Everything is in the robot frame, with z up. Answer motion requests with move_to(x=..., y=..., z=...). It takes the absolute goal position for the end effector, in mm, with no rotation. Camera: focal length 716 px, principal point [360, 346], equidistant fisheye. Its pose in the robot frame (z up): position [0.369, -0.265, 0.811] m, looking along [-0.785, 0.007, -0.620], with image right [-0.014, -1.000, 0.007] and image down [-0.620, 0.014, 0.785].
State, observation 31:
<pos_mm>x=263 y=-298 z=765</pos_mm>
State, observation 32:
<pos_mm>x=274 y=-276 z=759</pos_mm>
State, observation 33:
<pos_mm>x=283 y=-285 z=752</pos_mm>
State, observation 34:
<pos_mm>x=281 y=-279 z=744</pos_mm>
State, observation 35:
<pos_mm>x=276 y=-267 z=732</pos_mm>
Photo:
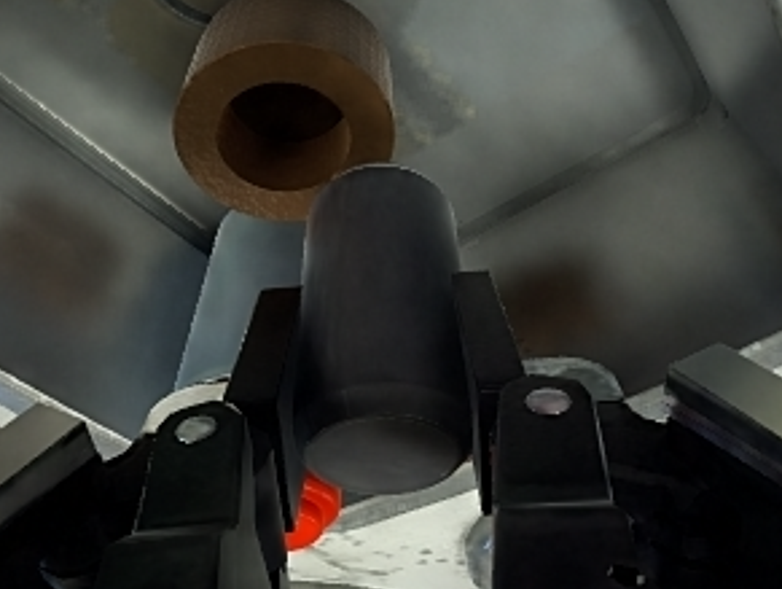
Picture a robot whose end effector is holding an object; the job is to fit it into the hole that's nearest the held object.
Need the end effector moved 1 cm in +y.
move_to(x=276, y=-257, z=732)
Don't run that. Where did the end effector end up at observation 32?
x=274 y=-276 z=759
